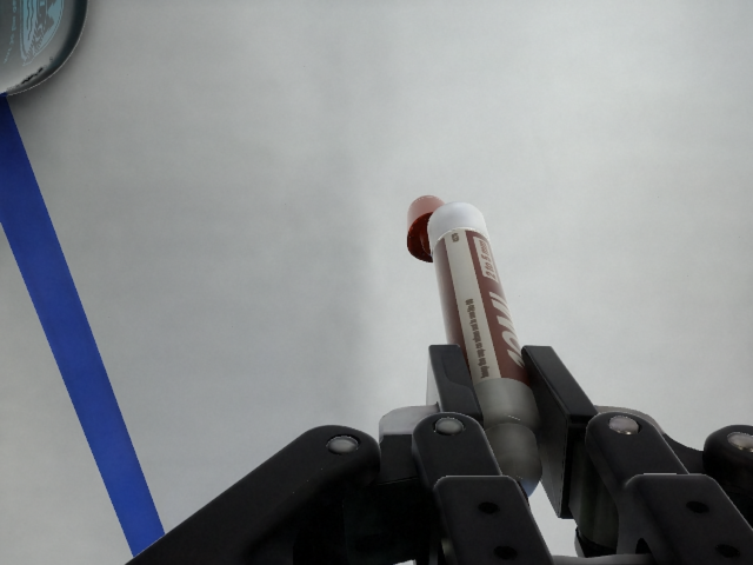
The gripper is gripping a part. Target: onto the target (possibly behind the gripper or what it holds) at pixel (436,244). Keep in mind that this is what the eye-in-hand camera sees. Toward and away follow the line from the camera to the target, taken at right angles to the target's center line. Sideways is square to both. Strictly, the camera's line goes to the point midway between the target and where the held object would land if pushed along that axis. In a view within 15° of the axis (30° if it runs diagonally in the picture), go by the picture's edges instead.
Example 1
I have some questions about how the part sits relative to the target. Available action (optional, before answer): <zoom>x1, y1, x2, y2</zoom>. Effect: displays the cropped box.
<zoom>370, 150, 520, 300</zoom>
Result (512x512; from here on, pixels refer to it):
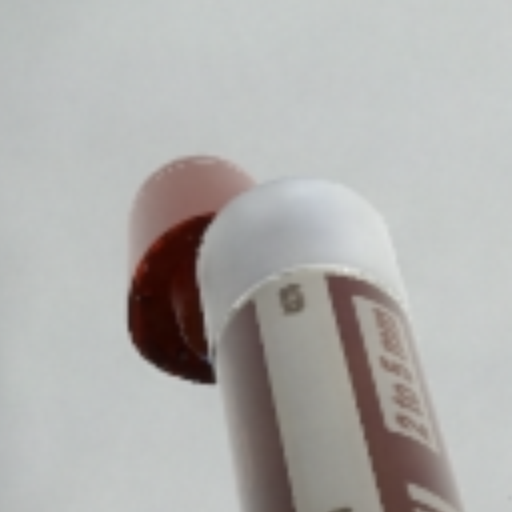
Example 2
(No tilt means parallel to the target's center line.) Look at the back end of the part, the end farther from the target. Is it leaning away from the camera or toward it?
Away
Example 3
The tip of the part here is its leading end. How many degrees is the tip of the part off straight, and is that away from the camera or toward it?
7.6°, toward the camera
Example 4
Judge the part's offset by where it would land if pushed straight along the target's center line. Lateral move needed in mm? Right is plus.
-8 mm
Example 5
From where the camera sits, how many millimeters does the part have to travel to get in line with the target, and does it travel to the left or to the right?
8 mm, to the left
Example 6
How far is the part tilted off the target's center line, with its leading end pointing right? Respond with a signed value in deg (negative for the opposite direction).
4.0
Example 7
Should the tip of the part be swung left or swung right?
It should be swung left.
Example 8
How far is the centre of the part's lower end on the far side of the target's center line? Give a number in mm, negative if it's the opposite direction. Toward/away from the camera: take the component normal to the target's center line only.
-7
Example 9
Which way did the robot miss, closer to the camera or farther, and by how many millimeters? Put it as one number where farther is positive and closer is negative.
-7 mm
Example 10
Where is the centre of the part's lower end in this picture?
(293, 261)
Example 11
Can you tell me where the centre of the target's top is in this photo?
(229, 321)
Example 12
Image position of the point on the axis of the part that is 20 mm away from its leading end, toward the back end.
(320, 377)
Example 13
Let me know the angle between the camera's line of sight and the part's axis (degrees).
30.1
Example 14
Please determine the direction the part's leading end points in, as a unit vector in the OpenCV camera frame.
[-0.02, -0.55, 0.83]
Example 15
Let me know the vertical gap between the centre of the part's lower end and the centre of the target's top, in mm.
8
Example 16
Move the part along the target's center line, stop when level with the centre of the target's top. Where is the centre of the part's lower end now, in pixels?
(281, 229)
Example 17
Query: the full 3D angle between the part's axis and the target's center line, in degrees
8.6
